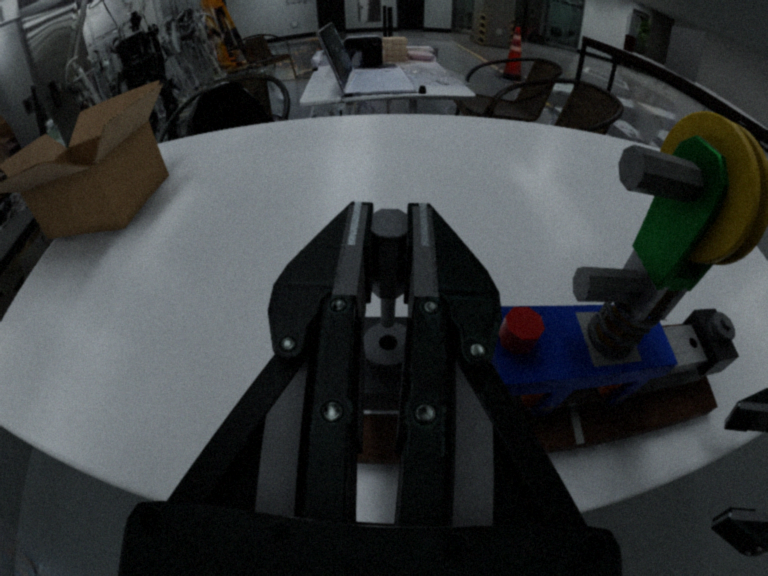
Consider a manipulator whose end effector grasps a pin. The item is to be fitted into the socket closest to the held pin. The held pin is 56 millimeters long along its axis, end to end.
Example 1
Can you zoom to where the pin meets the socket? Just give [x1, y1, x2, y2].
[330, 260, 440, 370]
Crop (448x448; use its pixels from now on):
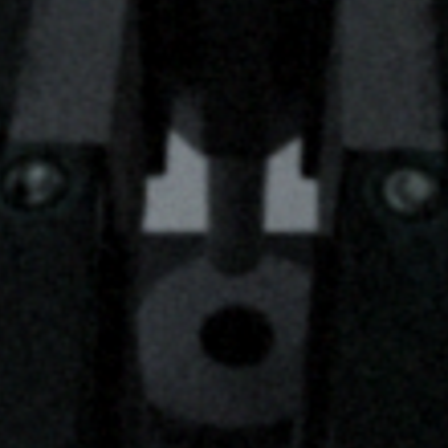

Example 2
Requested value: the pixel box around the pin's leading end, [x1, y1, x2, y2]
[206, 234, 262, 280]

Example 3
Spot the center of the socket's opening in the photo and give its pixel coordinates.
x=236, y=336

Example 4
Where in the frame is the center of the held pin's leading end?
x=234, y=257

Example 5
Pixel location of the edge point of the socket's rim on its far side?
x=236, y=309

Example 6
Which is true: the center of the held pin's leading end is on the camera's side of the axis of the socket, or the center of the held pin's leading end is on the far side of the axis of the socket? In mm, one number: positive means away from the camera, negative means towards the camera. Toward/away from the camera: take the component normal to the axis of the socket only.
2

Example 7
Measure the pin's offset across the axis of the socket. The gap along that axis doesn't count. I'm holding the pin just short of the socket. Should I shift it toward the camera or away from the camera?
I should shift it toward the camera.

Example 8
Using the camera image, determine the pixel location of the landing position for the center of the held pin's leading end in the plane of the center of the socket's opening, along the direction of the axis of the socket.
x=235, y=320

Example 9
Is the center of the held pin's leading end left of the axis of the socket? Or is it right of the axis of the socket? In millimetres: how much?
0 mm

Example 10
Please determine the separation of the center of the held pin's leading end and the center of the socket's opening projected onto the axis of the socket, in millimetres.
13

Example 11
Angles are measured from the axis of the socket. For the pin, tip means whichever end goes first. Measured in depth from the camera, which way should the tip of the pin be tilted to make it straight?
Toward the camera
